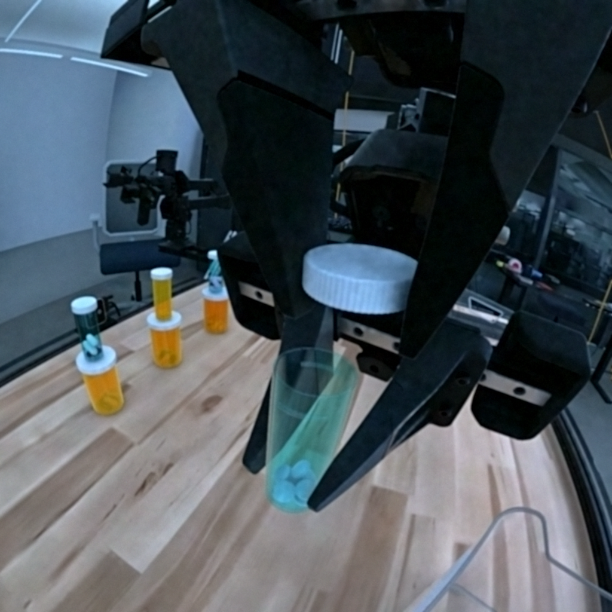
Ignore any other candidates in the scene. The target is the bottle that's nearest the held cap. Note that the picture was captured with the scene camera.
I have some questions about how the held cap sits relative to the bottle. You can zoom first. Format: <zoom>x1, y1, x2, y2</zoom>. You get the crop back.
<zoom>200, 220, 440, 460</zoom>
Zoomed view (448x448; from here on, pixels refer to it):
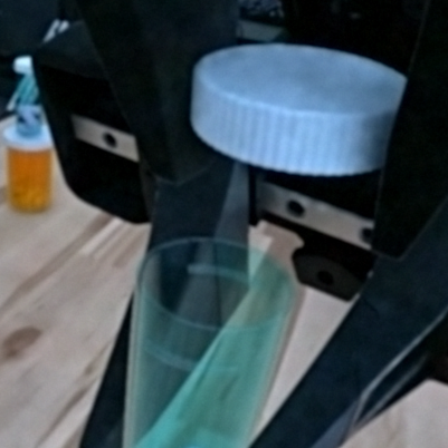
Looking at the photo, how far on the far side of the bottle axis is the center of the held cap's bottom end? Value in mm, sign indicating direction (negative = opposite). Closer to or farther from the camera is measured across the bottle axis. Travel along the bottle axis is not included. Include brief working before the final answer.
Bottom at [300, 125], bottle at [216, 277]
Gap along the axis ≈ 24.8 mm
Pushed straight on, it lands at [262, 291]
Its miss has a component of 3.4 px towards the camera
Scale that way ≈ 4.03 px/mm
Offset = 3.4 / 4.03 = 0.8 mm
Final answer: -0.8
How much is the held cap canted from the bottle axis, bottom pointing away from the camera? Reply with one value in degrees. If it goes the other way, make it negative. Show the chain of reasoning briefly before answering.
If it were straight, the held cap would be seen about 72° from end-on
It's seen about 68° from end-on
Its top leans 72 - 68 = 4° towards the camera, so its bottom points away from the camera
Final answer: 4
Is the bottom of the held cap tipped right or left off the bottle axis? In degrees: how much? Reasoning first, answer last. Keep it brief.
Bottom at [300, 125]
10 mm back along its center line: [309, 45]
If it were straight, that would be at [316, 44]
The difference has a component of 7.6 px left
At about 8.67 px/mm, that's 7.6 / 8.67 = 0.9 mm
Its top leans asin(0.9 / 10) = 5° that way, so its bottom points right
Final answer: right, 5°
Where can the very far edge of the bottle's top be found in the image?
[228, 238]
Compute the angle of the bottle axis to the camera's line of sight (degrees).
55°
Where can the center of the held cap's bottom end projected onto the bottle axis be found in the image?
[247, 112]
